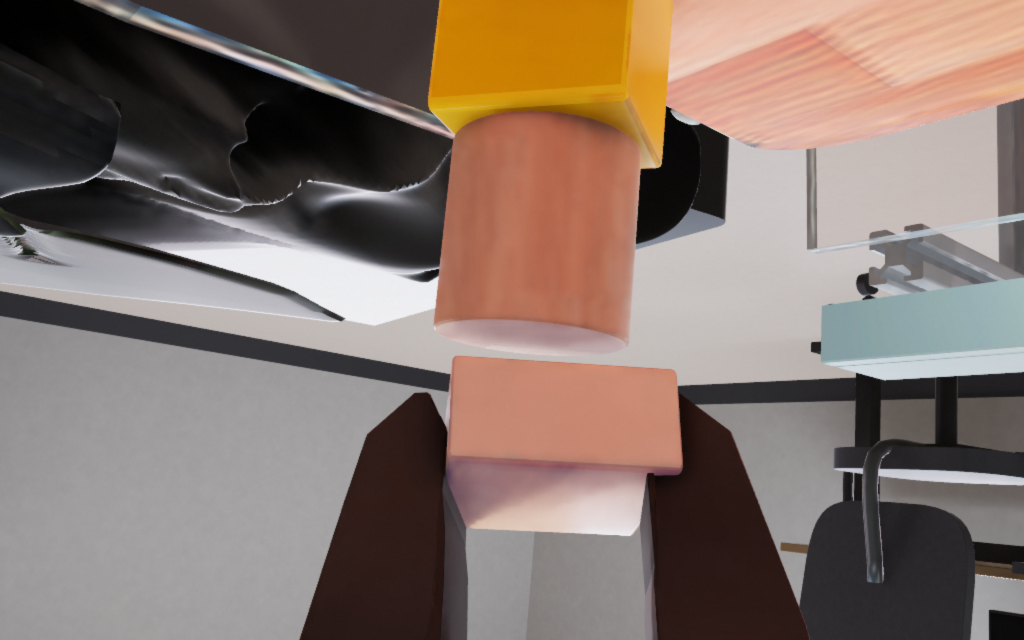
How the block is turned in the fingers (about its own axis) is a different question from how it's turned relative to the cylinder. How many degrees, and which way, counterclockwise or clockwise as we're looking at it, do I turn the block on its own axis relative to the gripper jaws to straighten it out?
11 degrees counterclockwise

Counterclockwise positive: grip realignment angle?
+11°

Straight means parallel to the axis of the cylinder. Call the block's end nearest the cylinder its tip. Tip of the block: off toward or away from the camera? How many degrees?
Away, 19°

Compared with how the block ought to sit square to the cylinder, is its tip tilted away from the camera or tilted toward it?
Away from the camera

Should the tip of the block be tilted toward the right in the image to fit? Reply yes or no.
yes

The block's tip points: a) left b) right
a

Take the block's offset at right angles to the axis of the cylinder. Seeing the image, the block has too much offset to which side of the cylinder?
The right

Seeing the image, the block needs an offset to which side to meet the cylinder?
The left

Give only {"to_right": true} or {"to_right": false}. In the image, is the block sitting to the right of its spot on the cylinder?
{"to_right": true}
